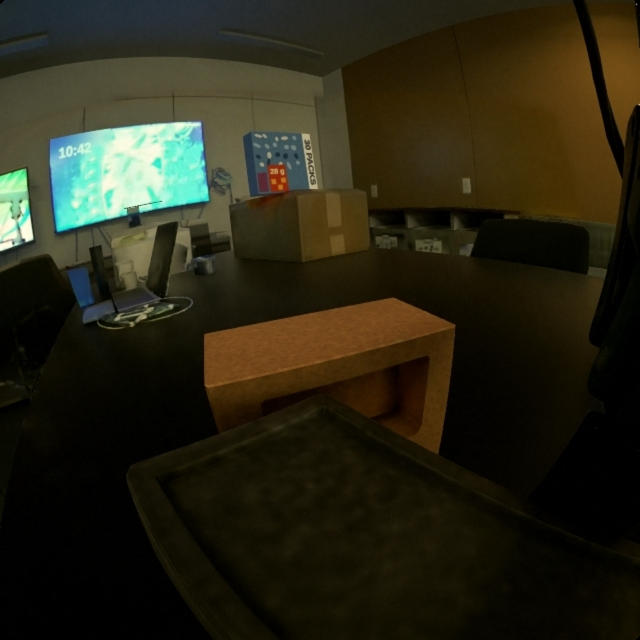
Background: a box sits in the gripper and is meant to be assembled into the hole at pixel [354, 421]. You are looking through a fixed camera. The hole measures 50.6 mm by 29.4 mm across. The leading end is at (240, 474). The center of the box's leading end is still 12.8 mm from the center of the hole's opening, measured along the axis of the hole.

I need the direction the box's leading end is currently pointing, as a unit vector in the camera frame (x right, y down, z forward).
[-0.71, -0.25, 0.66]

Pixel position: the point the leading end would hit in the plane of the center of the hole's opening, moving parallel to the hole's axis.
(233, 439)

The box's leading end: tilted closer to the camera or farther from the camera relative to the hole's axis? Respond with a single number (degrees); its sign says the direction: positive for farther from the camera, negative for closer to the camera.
-11

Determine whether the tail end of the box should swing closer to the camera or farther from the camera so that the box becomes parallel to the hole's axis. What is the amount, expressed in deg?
Closer, 11 degrees

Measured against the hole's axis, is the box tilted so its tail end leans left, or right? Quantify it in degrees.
Right, 24 degrees

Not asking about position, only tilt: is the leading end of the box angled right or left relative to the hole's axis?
Left

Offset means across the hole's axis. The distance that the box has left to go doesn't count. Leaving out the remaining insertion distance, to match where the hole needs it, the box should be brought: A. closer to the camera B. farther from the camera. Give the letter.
B

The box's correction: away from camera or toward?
Away from the camera.

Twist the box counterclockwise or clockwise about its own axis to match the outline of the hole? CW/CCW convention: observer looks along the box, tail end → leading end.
Counterclockwise

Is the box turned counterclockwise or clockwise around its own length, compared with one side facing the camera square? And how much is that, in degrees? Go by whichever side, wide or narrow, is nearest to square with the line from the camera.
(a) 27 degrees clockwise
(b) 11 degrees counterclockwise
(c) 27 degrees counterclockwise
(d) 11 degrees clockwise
a
